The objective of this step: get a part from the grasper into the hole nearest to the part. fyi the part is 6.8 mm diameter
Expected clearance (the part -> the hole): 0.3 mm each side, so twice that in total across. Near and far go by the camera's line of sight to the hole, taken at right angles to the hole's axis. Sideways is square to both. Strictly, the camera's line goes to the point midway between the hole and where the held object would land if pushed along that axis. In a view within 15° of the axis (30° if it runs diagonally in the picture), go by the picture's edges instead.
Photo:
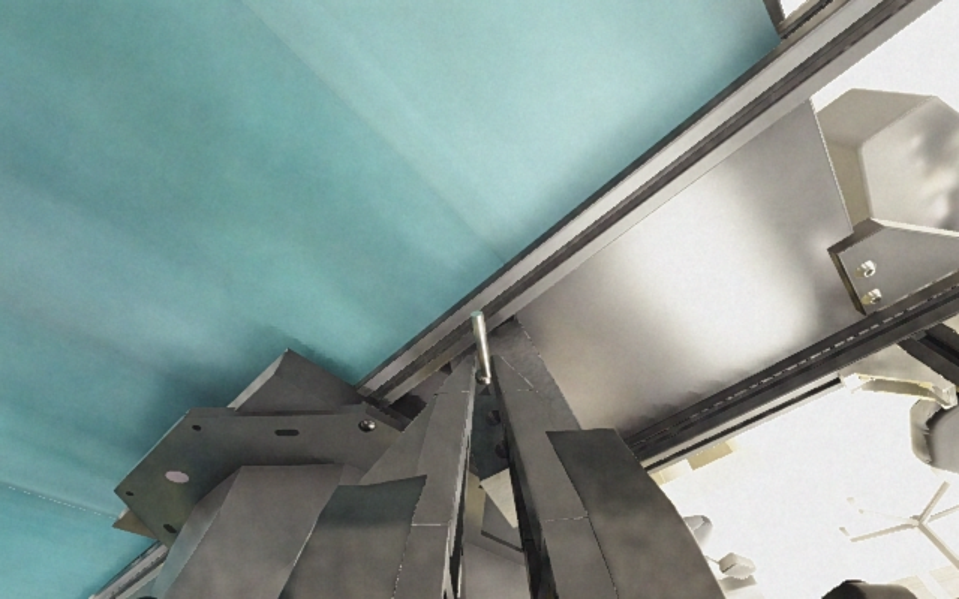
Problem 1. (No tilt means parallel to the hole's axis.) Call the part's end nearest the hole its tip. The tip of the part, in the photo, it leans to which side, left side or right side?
left

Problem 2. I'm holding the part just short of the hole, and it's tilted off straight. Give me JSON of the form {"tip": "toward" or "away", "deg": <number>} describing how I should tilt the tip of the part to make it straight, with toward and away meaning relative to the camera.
{"tip": "away", "deg": 3}

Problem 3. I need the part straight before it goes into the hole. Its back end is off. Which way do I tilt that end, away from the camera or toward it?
Toward the camera.

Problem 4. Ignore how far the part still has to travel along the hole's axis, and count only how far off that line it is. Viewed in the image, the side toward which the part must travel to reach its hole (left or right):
Left

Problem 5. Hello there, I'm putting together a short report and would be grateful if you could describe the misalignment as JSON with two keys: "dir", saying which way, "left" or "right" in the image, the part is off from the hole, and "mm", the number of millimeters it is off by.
{"dir": "right", "mm": 4.3}
